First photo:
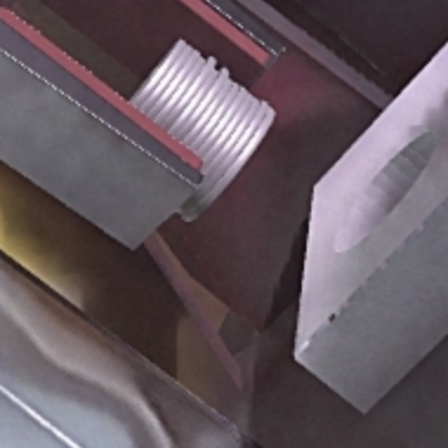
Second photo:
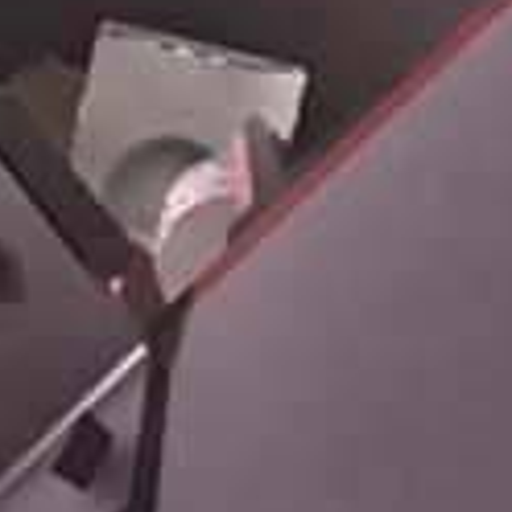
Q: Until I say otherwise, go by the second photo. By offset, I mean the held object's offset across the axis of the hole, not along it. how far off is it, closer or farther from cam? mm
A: closer, 5.0 mm
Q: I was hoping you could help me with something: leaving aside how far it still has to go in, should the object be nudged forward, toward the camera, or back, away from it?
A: back
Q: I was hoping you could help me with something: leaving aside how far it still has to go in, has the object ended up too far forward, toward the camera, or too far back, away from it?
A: forward
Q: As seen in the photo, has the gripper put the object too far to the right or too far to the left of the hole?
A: It has put it too far to the right.
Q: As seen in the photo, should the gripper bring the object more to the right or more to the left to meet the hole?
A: It should bring it more to the left.
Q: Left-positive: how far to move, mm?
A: 13.2 mm
